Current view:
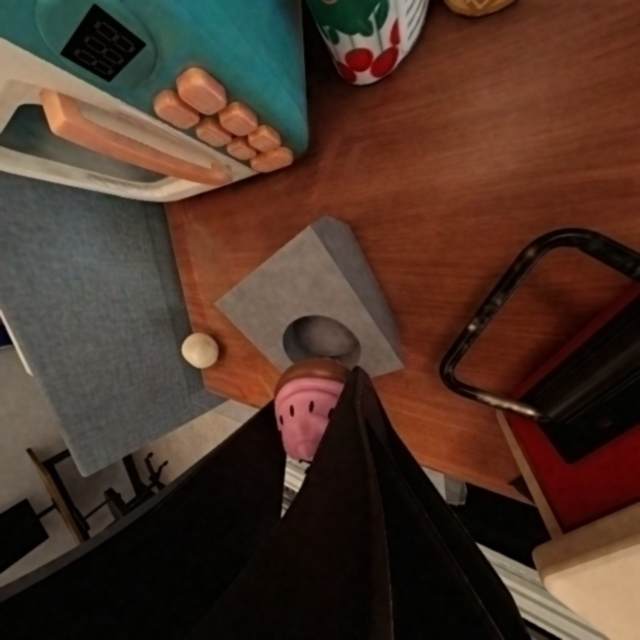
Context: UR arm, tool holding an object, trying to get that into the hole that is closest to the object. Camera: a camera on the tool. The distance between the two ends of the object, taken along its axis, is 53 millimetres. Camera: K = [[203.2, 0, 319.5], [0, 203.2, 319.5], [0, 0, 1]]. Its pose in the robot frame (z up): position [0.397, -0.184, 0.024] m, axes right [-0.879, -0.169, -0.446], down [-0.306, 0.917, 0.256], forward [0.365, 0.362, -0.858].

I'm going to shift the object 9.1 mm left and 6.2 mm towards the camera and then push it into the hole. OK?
Not yet. Tilt the object's back end 9.6 deg away from the camera, pivoting on its leading end. Then make that move, and guide it straight in.

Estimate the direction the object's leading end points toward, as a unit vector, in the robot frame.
[0.29, -0.07, -0.96]

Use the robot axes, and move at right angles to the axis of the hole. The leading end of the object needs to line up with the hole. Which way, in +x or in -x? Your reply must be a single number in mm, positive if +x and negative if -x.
7.9
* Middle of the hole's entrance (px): [320, 349]
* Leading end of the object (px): [327, 374]
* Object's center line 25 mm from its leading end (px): [320, 404]
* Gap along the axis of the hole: 13.5 mm
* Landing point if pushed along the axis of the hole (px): [331, 359]
